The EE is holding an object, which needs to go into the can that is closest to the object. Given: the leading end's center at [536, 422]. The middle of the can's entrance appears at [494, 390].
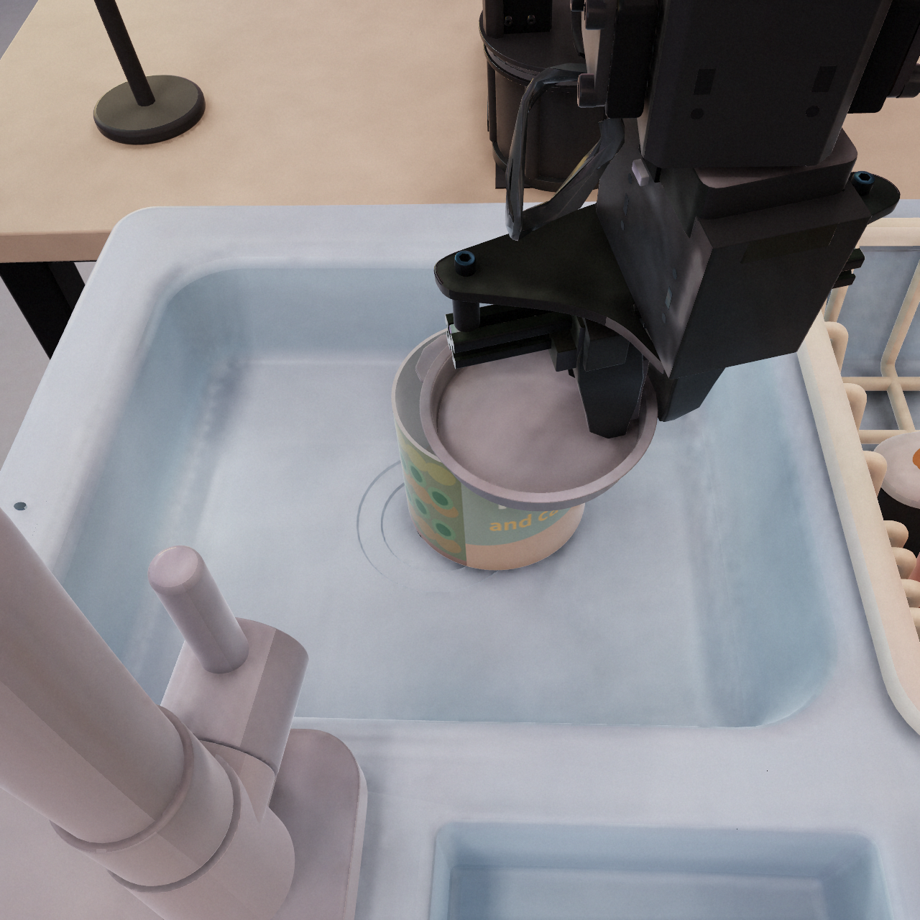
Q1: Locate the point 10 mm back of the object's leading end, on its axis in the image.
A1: [537, 401]

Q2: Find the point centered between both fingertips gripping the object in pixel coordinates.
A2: [634, 390]

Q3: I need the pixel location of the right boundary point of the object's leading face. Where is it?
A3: [640, 423]

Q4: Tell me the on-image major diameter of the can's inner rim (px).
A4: 199 px

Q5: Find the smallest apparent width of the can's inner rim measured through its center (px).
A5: 148 px

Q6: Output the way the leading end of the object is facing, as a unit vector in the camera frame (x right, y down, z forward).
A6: [0.04, 0.55, 0.83]

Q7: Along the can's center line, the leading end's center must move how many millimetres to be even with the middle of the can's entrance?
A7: 3.6 mm

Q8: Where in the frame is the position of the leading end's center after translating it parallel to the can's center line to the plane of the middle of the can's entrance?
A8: [536, 430]

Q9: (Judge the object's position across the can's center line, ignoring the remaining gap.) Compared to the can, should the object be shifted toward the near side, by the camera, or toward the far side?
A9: Toward the far side, 15.9 mm.

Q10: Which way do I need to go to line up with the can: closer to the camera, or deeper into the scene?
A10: Deeper into the scene.

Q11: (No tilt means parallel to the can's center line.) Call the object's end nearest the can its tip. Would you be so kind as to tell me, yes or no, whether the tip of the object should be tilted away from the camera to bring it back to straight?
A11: No

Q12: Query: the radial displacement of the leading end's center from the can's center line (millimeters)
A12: 20.3 mm
